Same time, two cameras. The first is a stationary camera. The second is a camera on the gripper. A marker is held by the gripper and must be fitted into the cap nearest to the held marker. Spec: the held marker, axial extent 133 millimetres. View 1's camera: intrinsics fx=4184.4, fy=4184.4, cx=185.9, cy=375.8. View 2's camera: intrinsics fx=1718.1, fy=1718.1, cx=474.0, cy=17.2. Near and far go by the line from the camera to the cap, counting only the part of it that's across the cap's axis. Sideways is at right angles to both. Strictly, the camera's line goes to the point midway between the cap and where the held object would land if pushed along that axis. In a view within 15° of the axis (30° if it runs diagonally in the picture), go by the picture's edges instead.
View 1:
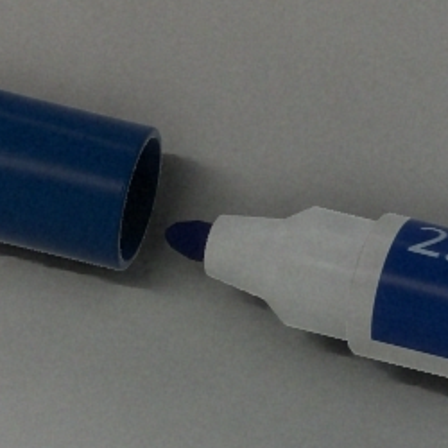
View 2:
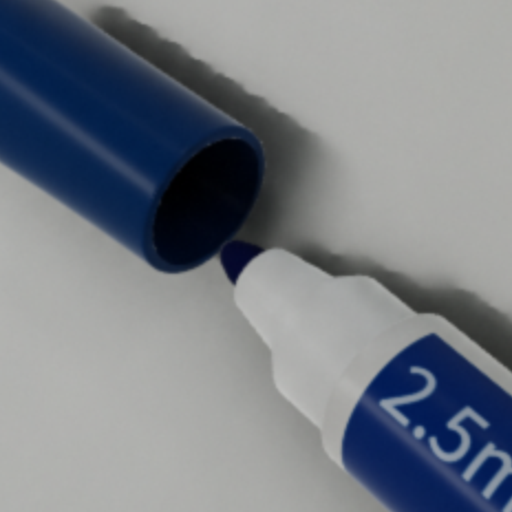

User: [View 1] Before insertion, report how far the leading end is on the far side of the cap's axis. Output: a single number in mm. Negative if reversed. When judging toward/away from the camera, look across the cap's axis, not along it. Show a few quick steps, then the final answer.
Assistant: View 1: leading end at (165, 232), cap at (140, 199)
View 2: leading end at (225, 246), cap at (207, 202)
Let g be the gap along the axis, d the offset away from view 1's camera, and s the offset downward in view 1
s ≈ 2.9 mm
In view 1 it looks 3.5 mm out along the axis: 0.98 g + 0.21 d = 3.5
In view 2 it looks 2.6 mm across the axis (down is positive): -0.65 d + 0.76 s = 2.6
Solving: g = 3.7 mm, d = -0.6 mm
Final answer: -0.6

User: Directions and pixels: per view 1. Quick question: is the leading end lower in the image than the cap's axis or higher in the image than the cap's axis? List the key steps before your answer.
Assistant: Leading end at (165, 232), cap at (140, 199)
Gap along the axis ≈ 3.7 mm
Pushed straight in, it lands at (133, 224)
Its miss has a component of 26.2 px down in the image
Scale that way ≈ 9.17 px/mm
Offset = 26.2 / 9.17 = 2.9 mm
Final answer: Lower

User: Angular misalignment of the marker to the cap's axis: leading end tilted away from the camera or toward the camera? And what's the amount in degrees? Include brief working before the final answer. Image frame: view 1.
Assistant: If it were straight, the marker would be seen about 78° from end-on
It's seen about 71° from end-on
Its back end leans 78 - 71 = 7° toward the camera, so its leading end points away from the camera
Final answer: Away, 7 degrees
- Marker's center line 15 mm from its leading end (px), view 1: (293, 263)
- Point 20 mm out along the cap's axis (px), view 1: (316, 241)
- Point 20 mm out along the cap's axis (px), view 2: (358, 304)
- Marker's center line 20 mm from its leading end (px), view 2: (358, 362)
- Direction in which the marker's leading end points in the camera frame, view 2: [-0.69, -0.44, 0.58]
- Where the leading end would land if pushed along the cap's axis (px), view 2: (198, 228)

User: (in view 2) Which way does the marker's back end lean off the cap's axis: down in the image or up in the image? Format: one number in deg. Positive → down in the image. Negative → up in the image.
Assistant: +5
